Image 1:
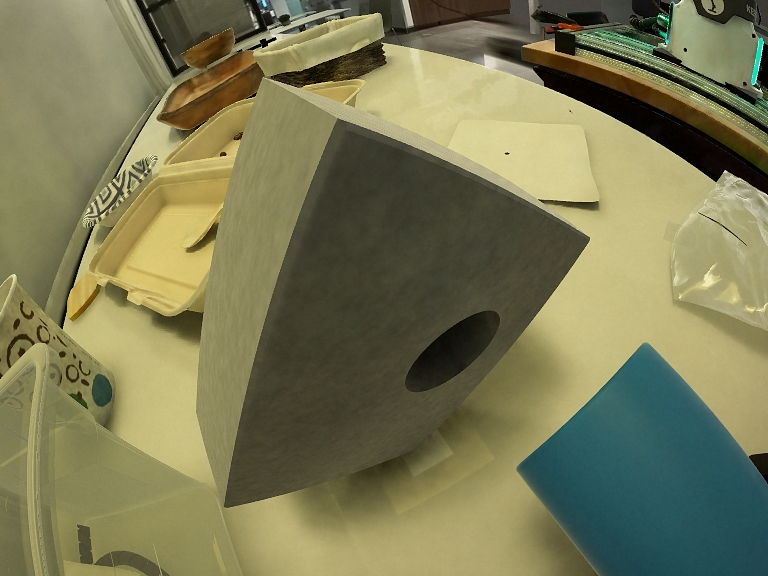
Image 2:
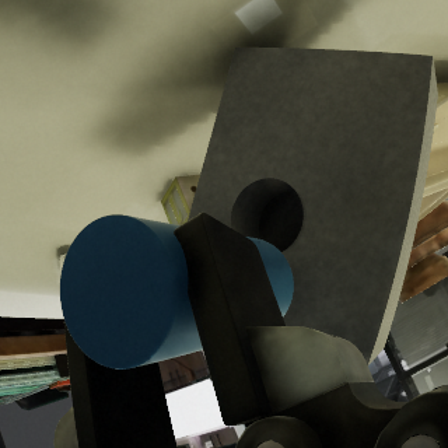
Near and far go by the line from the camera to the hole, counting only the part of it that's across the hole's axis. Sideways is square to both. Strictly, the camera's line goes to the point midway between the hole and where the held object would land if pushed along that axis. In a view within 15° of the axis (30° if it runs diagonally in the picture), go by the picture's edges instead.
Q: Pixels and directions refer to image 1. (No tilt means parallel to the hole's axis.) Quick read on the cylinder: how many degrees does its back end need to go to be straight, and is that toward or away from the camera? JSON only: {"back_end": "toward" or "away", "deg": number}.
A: {"back_end": "away", "deg": 1.9}

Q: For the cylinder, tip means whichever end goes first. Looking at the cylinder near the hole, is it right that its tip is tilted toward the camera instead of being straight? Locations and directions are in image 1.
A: No

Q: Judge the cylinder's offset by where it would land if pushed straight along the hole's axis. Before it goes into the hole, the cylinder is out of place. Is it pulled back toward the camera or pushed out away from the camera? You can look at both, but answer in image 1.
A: Pulled back

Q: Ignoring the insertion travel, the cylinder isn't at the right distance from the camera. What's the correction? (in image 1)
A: Move it farther from the camera.

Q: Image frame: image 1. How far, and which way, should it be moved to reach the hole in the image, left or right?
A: 12.2 mm left
